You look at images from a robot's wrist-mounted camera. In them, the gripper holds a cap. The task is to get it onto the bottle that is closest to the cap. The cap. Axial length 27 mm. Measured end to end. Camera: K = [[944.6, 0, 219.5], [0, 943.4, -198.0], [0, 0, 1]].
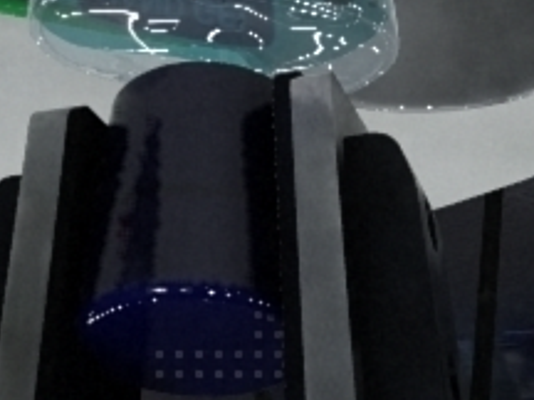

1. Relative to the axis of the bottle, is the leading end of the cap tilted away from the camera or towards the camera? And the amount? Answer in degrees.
away, 10°

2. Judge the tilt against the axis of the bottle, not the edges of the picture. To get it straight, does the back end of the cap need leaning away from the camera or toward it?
Away from the camera

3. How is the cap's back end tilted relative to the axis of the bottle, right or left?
left

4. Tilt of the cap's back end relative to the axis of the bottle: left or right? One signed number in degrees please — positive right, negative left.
-4
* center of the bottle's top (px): (219, 75)
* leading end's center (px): (207, 120)
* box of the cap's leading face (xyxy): [110, 59, 304, 173]
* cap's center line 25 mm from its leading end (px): (194, 334)
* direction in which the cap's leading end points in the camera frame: [0.05, -0.61, 0.79]
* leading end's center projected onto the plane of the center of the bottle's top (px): (207, 74)
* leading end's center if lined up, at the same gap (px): (220, 121)
